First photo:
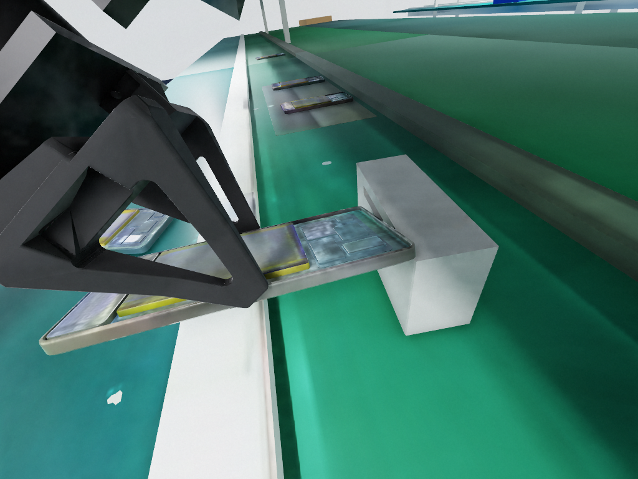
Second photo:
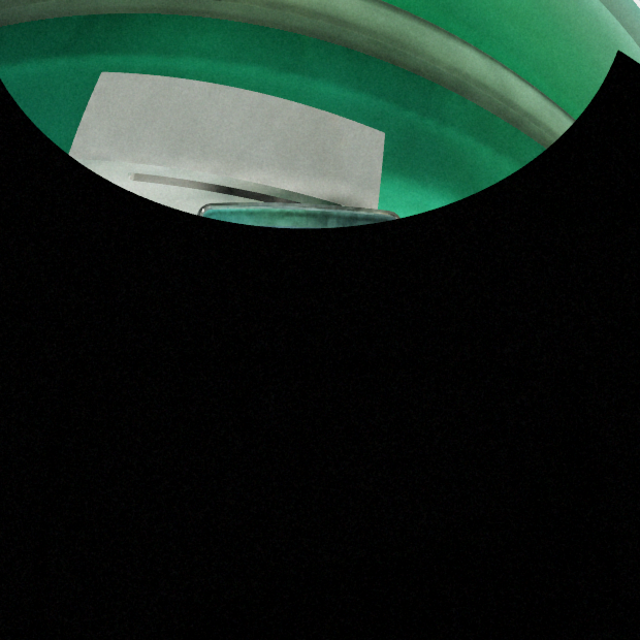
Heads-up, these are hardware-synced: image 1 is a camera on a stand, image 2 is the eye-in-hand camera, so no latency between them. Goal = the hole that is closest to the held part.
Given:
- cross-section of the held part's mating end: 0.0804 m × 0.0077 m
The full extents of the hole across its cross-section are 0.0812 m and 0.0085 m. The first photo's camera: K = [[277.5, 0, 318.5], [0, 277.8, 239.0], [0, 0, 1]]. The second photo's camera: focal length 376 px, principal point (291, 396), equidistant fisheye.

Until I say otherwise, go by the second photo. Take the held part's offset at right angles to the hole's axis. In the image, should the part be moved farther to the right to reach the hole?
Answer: No

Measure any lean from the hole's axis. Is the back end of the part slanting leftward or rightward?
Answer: It slants rightward.

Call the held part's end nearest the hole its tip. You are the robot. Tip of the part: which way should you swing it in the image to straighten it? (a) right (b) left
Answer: a

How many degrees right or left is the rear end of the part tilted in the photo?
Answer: 6.6° right.

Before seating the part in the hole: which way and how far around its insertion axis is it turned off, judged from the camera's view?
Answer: counterclockwise 16.1°

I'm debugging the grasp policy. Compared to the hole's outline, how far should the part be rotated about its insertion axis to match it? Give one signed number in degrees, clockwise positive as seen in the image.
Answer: 16.1°

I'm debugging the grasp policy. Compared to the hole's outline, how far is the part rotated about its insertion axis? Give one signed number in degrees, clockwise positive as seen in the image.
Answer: -16.1°

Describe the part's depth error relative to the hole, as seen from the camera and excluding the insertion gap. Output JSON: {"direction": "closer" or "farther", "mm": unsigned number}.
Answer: {"direction": "closer", "mm": 9.0}
